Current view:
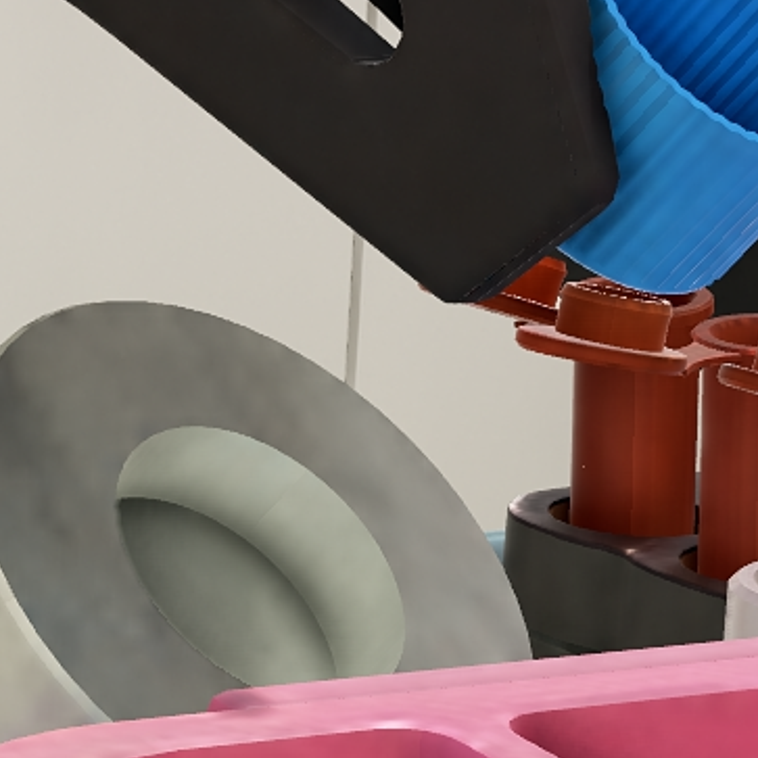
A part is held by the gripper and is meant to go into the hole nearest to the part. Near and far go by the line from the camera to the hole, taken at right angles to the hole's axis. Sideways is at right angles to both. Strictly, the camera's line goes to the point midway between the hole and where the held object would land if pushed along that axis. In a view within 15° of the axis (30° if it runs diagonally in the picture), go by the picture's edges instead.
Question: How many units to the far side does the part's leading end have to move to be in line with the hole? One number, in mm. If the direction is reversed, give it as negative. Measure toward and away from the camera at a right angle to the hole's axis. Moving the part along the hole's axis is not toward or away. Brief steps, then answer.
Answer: Leading end at [590, 174], hole at [262, 563]
Gap along the axis ≈ 40.6 mm
Pushed straight in, it lands at [251, 543]
Its miss has a component of 7.5 px to the far side
Scale that way ≈ 8.74 px/mm
Offset = 7.5 / 8.74 = 0.9 mm
Answer: -0.9
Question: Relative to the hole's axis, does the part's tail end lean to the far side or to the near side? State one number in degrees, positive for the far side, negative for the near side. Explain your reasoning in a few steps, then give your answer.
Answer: If it were straight, the part would be seen about 59° from end-on
It's seen about 60° from end-on
Its tail end leans 60 - 59 = 1° to the far side, so its leading end points to the near side
Answer: 1
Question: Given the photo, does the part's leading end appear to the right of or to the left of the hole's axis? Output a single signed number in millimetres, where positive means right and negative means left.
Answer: -1.5
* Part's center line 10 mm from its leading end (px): [683, 71]
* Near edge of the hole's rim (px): [189, 643]
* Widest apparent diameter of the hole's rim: 343 px
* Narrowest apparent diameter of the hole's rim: 209 px
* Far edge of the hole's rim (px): [331, 488]
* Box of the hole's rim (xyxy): [115, 426, 404, 704]
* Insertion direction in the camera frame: [-0.54, 0.59, 0.60]
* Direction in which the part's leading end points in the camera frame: [-0.54, 0.60, 0.59]
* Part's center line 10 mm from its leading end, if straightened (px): [683, 73]
